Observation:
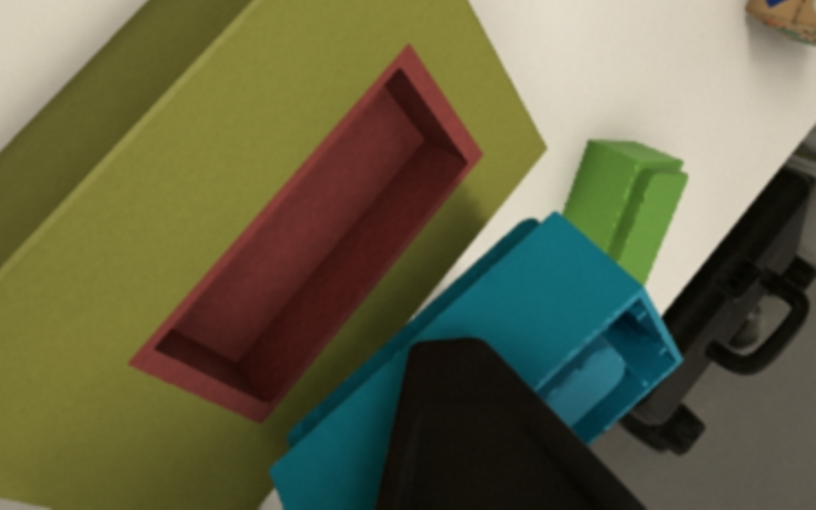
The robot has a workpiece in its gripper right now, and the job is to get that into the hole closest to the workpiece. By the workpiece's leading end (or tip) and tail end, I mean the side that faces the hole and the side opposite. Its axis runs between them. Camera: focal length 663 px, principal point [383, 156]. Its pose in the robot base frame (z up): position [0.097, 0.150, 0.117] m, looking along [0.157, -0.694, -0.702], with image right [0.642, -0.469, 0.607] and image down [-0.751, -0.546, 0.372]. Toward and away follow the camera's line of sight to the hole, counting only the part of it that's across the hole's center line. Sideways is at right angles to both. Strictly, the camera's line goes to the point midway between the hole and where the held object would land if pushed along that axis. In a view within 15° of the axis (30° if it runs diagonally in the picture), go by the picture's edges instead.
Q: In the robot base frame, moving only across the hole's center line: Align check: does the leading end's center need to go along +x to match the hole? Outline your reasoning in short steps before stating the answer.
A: Move toward the bottom of the picture ≈ -2.2 mm, along [-1.00, 0.00, 0.00]
Move to the far side ≈ -16.3 mm, along [0.00, -1.00, 0.00]
x: -2.2 × -1.0 + -16.3 × 0.0 = 2.2 mm
Answer: yes

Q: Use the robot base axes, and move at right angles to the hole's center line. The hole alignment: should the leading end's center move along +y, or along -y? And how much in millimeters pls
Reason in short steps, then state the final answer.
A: Move toward the bottom of the picture ≈ -2.2 mm, along [-1.00, 0.00, 0.00]
Move to the far side ≈ -16.3 mm, along [0.00, -1.00, 0.00]
y: -2.2 × 0.0 + -16.3 × -1.0 = 16.3 mm
Answer: 16.3 mm +y

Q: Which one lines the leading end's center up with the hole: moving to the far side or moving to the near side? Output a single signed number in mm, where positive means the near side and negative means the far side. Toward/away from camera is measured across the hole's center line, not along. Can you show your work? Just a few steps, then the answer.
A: Leading end at [437, 350], hole at [331, 244]
Gap along the axis ≈ 22.6 mm
Pushed straight in, it lands at [365, 288]
Its miss has a component of 54.4 px to the far side
Scale that way ≈ 3.33 px/mm
Offset = 54.4 / 3.33 = 16.3 mm
Answer: 16.3

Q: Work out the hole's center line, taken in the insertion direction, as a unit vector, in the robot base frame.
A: [0.00, 0.00, -1.00]

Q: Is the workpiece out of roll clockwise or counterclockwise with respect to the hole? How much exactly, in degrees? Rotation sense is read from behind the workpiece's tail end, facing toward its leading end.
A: 1 deg counterclockwise

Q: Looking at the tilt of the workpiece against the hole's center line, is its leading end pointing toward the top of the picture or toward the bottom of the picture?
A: up

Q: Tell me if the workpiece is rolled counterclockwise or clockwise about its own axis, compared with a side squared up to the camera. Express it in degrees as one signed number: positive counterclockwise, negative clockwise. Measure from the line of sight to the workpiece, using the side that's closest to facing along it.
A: 9

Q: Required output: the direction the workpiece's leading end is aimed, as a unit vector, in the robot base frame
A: [0.20, -0.01, -0.98]

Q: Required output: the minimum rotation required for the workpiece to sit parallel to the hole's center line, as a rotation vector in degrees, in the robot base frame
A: [1, 12, 0]
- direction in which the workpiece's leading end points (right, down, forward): [-0.46, -0.51, 0.73]
